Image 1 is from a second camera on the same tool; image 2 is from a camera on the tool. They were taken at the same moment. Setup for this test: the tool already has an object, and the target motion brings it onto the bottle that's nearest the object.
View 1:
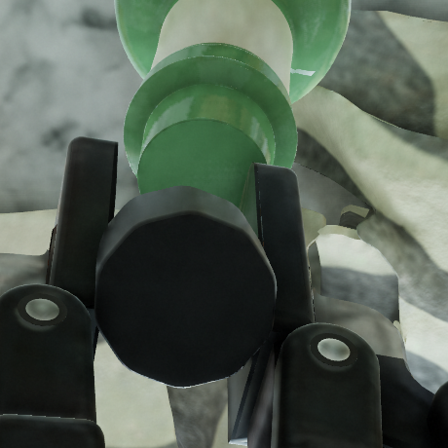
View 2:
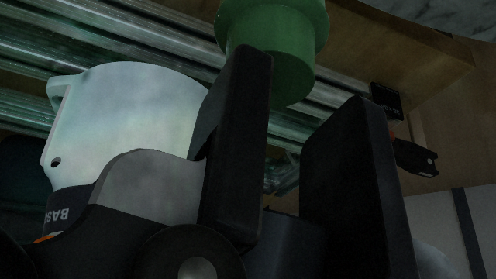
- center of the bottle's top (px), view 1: (203, 179)
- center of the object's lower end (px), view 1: (179, 268)
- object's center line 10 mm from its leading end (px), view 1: (182, 291)
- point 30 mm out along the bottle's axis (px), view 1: (186, 276)
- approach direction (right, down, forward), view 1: [0.05, -0.39, 0.92]
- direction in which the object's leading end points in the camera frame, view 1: [-0.08, -0.19, 0.98]
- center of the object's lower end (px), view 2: (267, 219)
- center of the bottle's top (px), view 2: (269, 82)
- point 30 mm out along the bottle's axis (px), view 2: (265, 213)
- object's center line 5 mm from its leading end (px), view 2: (261, 246)
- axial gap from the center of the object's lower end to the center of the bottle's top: 31 mm
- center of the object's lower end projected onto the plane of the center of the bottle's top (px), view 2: (271, 87)
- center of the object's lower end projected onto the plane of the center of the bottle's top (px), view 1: (197, 170)

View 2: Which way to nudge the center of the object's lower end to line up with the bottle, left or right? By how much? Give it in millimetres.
0 mm

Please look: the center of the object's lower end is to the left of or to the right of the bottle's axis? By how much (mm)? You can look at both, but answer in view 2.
0 mm

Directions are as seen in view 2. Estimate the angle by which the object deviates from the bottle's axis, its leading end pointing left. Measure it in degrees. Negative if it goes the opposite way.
-11

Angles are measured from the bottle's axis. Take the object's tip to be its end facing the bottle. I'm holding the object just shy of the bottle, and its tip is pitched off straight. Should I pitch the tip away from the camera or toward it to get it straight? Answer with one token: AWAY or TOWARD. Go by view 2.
AWAY

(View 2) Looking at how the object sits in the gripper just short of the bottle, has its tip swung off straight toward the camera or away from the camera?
Its tip has swung 9° toward the camera.

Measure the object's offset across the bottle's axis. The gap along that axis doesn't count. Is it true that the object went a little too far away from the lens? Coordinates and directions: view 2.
Yes

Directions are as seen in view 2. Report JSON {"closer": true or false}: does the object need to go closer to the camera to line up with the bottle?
{"closer": true}

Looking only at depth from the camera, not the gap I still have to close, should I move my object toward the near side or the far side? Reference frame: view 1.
Toward the far side.

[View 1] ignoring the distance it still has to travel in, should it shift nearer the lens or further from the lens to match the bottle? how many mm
further from the lens, 1 mm
